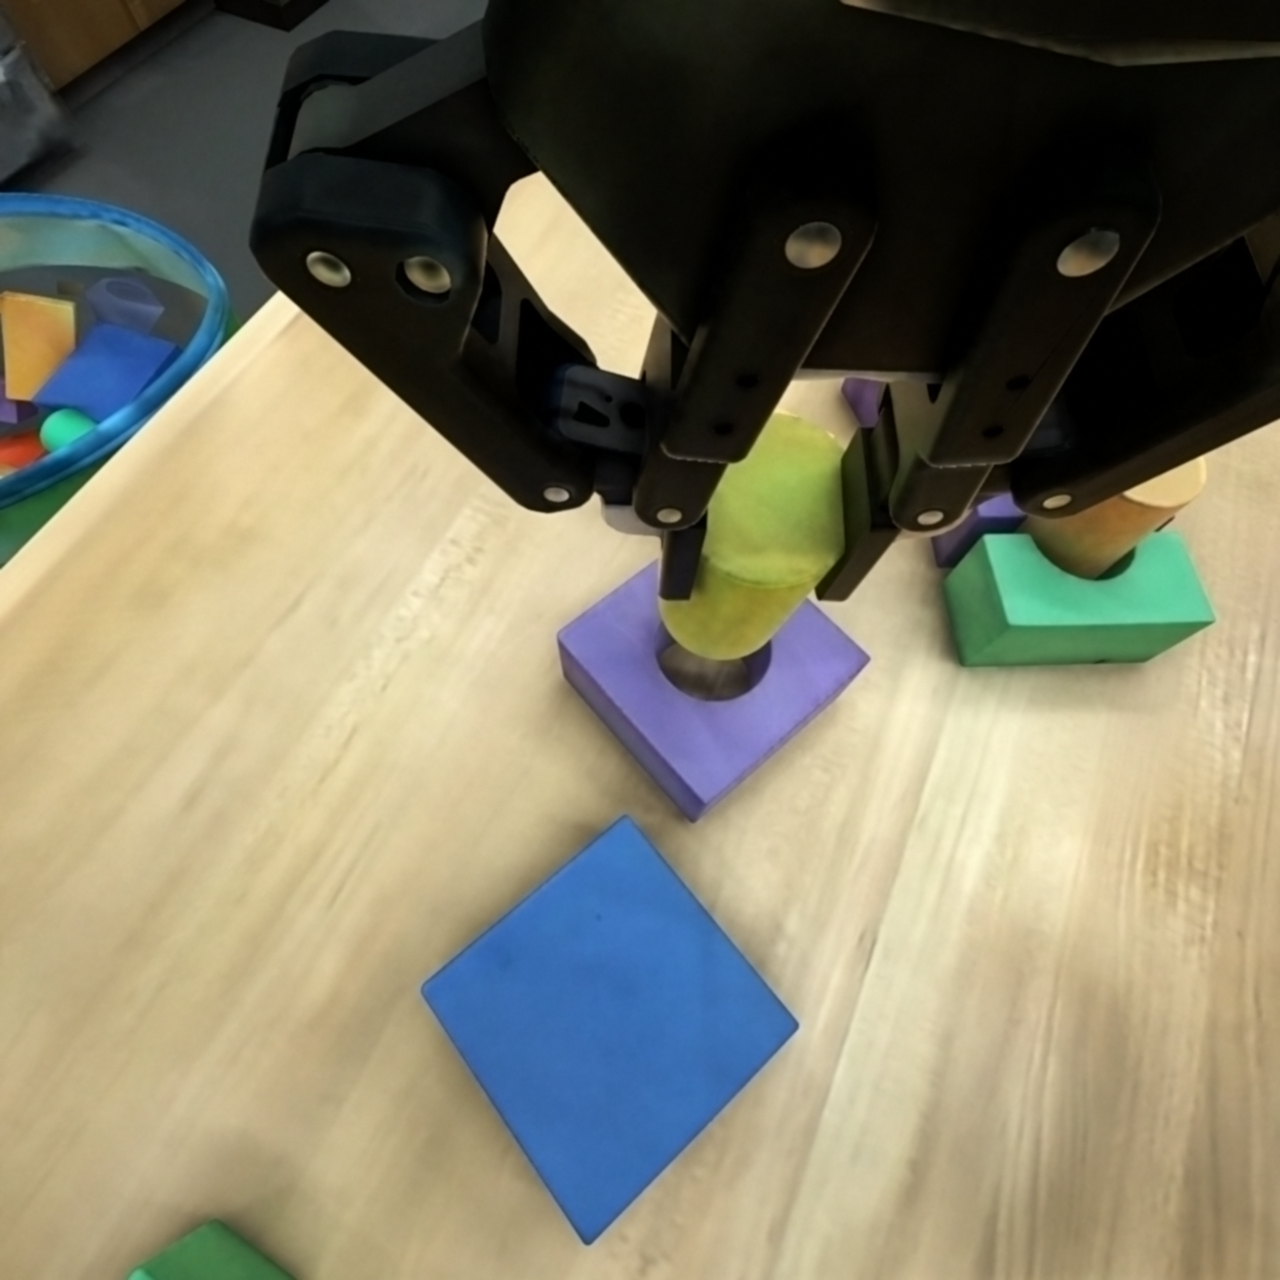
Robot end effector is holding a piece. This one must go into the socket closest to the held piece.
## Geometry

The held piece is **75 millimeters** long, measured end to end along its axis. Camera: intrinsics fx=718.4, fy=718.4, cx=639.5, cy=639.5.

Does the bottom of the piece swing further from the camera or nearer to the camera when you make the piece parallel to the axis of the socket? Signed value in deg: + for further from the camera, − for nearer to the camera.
-11
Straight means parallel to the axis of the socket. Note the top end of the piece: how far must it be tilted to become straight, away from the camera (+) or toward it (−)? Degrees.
11°
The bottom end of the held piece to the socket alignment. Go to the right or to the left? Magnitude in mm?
right, 2 mm
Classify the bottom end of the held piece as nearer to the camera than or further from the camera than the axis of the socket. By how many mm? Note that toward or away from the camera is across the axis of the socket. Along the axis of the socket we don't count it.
further, 4 mm
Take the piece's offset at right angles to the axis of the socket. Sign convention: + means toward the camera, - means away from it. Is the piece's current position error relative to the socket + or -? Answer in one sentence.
The error is -.
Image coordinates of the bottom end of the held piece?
(720, 598)
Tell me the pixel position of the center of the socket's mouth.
(713, 646)
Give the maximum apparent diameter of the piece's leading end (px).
126 px
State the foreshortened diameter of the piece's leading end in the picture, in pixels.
119 px
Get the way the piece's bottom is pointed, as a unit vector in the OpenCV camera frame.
[-0.02, 0.22, 0.98]
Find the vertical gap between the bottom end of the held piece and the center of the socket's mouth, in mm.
25 mm
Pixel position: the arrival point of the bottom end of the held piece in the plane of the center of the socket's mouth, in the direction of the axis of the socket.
(710, 633)
